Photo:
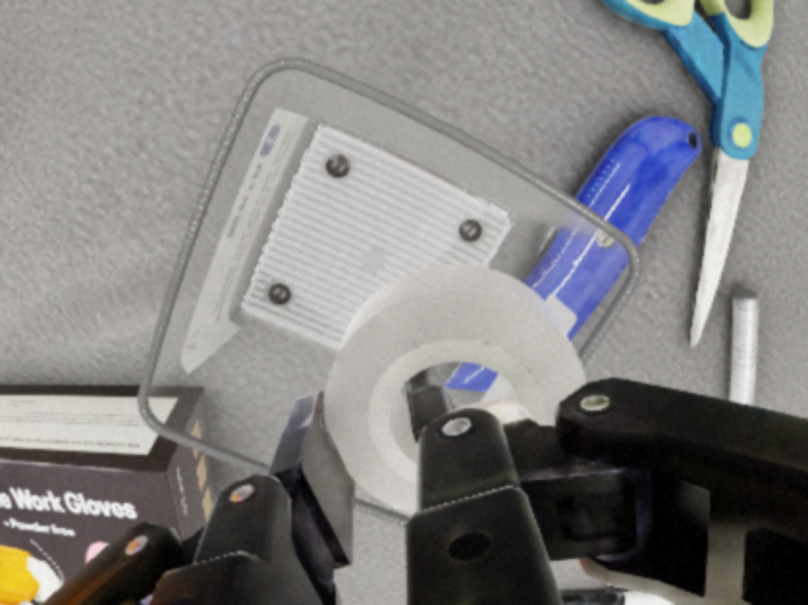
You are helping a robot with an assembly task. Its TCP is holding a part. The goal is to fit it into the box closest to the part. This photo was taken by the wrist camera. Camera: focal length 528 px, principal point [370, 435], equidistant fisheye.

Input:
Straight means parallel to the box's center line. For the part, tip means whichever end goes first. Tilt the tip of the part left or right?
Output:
Left

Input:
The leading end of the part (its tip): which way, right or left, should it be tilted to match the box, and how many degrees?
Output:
Left, 7°

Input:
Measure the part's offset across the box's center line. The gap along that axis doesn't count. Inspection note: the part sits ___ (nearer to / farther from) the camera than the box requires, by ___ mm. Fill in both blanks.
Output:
Farther from, 11.7 mm

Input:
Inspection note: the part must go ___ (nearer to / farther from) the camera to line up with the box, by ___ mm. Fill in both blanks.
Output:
Nearer to, 11.7 mm

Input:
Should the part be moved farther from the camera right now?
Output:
No

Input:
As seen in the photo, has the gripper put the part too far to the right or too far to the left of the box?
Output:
It has put it too far to the right.

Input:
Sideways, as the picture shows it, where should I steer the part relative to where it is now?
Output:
Further left

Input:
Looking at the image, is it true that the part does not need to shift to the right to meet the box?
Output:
Yes
